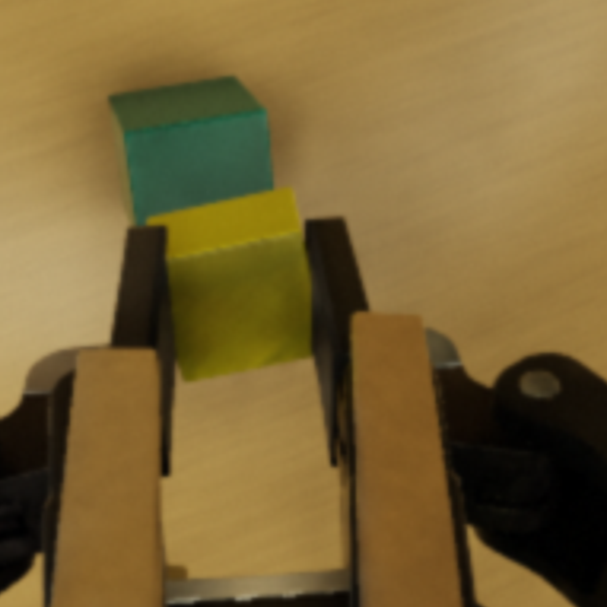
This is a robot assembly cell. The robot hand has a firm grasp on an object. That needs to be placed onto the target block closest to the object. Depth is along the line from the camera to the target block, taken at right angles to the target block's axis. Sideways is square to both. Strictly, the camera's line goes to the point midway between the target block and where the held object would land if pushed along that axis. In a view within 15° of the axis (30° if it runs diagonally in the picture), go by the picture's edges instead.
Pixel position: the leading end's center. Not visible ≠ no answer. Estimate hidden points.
(235, 262)
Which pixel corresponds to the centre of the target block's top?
(203, 184)
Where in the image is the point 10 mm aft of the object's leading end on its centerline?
(238, 294)
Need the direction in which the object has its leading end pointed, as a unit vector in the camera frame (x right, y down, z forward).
[-0.03, -0.47, 0.88]
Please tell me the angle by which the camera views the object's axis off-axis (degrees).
33.5°
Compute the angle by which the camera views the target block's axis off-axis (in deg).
24.5°
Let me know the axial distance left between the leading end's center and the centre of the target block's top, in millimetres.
26.8 mm
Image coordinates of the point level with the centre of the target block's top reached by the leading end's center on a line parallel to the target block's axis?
(203, 205)
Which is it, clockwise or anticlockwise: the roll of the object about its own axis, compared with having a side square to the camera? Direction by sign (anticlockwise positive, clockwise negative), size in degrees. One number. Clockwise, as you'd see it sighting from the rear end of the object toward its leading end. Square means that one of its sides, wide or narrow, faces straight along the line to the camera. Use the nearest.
8.0
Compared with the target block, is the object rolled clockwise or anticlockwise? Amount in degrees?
anticlockwise, 8.5°
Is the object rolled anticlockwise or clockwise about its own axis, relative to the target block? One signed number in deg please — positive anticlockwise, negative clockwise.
8.5
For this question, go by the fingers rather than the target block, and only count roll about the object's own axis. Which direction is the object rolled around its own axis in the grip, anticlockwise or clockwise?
anticlockwise
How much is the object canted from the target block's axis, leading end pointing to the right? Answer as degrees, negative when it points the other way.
12.7
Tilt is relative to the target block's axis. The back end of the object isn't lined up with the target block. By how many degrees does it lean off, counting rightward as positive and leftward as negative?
-12.7°
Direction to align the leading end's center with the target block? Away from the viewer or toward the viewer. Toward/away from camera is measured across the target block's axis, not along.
toward
